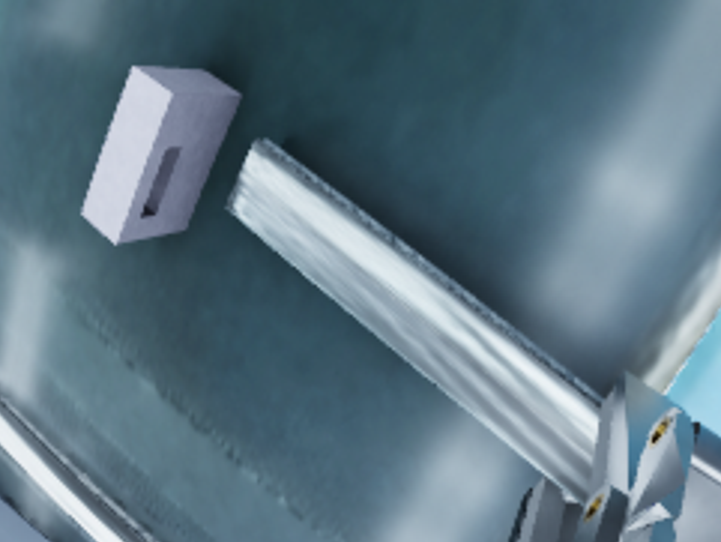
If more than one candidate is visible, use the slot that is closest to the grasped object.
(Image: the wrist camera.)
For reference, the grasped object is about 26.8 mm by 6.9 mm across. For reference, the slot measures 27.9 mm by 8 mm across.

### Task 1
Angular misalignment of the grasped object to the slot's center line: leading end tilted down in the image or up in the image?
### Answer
Up

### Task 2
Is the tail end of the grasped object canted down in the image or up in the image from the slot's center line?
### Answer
Down

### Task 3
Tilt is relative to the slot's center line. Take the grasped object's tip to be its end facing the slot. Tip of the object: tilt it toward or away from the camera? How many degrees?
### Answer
Toward, 4.0°

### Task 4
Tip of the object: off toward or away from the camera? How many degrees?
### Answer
Away, 4.0°

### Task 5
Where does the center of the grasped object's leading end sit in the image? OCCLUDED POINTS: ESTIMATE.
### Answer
(246, 173)

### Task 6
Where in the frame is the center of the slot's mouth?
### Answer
(160, 182)

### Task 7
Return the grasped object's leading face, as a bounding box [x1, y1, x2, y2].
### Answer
[224, 138, 269, 208]

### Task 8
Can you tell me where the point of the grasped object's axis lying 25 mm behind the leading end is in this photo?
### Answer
(297, 214)

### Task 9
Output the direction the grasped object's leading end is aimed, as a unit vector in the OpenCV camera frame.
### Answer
[-0.74, -0.60, 0.30]

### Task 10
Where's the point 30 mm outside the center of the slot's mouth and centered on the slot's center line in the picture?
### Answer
(219, 230)

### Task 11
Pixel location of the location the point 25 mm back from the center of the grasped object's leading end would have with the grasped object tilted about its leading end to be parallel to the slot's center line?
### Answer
(301, 214)
